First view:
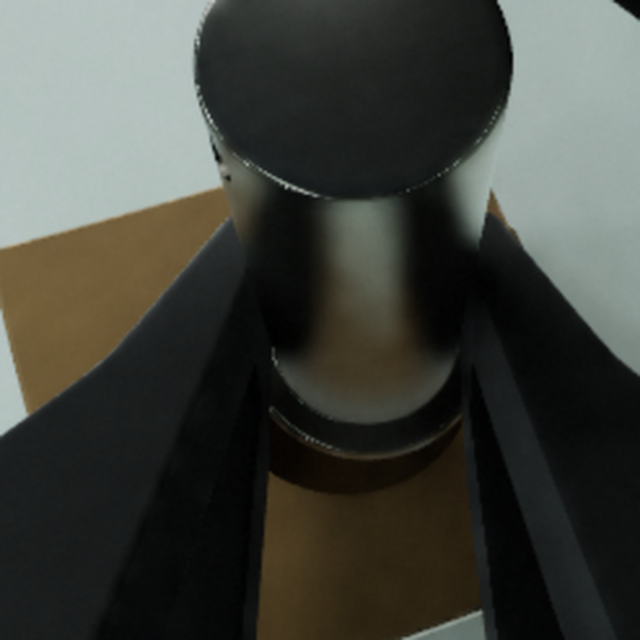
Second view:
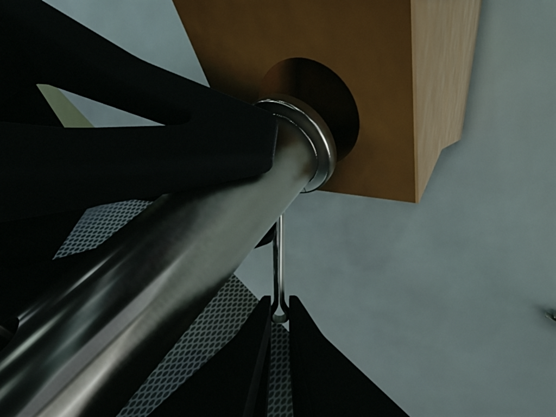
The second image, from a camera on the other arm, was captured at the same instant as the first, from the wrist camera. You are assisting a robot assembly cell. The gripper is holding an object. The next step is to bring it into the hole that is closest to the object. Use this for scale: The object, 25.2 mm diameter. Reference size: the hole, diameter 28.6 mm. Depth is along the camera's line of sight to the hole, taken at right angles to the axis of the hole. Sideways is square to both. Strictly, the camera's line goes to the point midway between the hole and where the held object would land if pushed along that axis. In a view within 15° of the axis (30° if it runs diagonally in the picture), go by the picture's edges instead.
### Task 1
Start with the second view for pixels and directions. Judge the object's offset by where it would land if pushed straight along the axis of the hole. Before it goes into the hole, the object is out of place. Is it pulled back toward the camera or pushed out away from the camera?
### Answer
Pushed out
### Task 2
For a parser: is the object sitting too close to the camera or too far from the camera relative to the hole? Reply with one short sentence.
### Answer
It is too far from the camera.
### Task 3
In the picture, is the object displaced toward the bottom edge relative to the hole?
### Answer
Yes
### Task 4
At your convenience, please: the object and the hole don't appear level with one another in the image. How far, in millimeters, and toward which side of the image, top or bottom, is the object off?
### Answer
Toward the bottom, 2.0 mm
